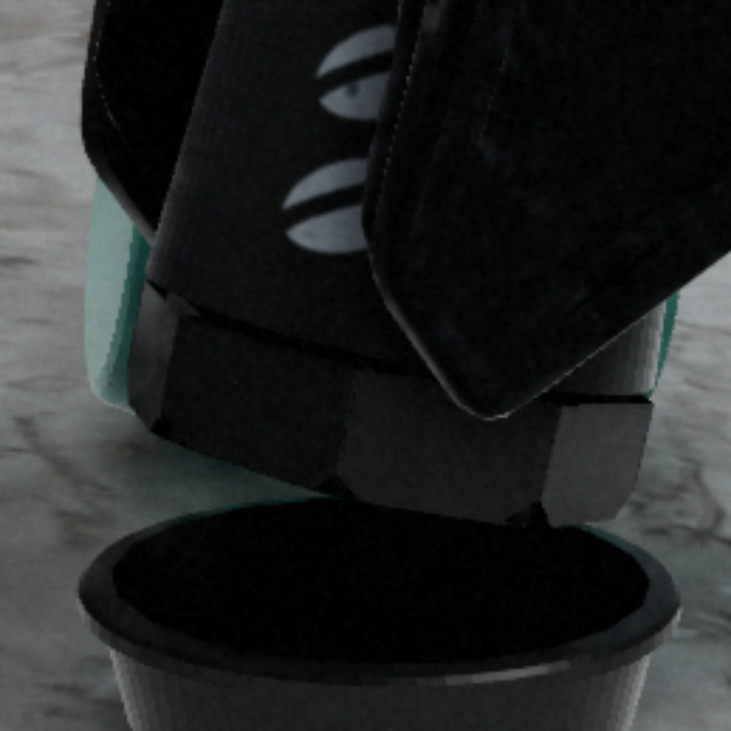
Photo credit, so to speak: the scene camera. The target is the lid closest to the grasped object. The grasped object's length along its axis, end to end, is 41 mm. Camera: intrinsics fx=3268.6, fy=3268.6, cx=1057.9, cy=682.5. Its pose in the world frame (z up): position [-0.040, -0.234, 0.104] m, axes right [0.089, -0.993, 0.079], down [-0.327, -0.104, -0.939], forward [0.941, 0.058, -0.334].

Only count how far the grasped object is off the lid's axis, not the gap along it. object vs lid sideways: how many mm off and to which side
0.6 mm, left
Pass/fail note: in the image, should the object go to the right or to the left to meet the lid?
To the right
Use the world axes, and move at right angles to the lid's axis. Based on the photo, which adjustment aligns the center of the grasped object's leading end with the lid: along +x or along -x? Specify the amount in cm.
+x, 0.01 cm
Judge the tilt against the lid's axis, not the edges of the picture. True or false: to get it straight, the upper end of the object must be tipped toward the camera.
True
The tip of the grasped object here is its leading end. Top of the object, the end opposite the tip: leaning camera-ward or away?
Away
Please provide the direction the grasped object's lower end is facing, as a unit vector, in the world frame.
[-0.15, 0.16, -0.98]
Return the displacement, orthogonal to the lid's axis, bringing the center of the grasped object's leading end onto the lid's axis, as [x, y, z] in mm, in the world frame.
[0.1, -0.6, 0.0]
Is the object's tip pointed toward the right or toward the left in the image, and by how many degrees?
Toward the left, 11°
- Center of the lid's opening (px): (385, 576)
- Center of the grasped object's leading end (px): (375, 457)
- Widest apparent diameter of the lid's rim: 536 px
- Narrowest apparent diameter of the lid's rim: 164 px
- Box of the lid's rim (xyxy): [111, 500, 647, 665]
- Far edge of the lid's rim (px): (385, 499)
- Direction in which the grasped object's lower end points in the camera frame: [-0.25, 0.95, 0.20]
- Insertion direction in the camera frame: [-0.08, 0.94, 0.33]
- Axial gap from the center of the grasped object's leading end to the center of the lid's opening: 0.76 cm
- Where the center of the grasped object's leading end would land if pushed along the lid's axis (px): (374, 576)
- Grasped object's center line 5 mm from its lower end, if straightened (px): (376, 377)
